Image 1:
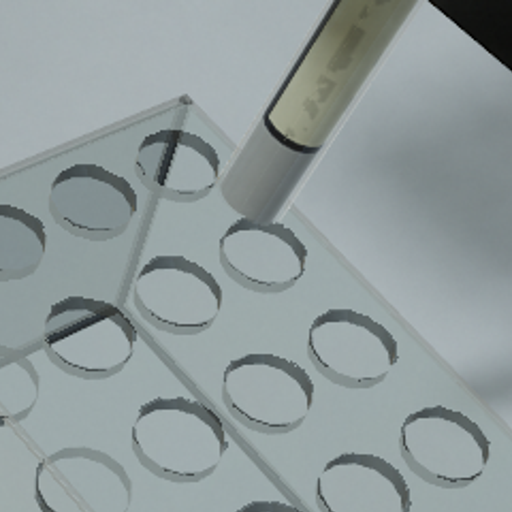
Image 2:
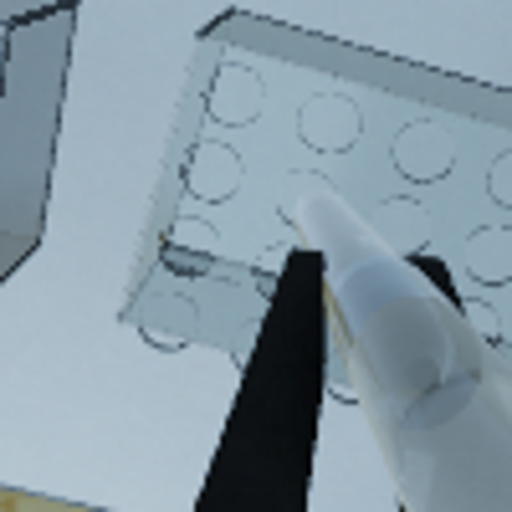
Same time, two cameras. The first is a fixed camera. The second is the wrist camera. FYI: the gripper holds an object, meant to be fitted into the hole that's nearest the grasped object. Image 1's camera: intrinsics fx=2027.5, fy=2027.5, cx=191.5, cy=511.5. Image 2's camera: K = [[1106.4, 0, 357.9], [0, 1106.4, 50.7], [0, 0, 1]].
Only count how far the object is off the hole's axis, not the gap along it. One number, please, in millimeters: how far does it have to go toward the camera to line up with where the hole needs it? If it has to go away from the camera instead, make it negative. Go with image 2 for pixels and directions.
-3.5 mm

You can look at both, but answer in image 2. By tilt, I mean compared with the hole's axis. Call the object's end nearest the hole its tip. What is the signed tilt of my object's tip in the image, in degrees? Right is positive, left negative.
-4.8°

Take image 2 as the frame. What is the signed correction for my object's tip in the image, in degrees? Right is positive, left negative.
4.8°

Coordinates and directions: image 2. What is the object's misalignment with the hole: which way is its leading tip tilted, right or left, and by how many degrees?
Left, 4.8 degrees

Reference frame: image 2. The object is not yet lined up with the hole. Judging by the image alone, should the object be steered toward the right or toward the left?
Toward the left

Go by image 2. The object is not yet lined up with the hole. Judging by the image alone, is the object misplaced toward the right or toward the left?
Toward the right

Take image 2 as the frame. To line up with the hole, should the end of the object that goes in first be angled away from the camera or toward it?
toward

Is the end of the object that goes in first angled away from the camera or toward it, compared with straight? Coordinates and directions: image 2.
away
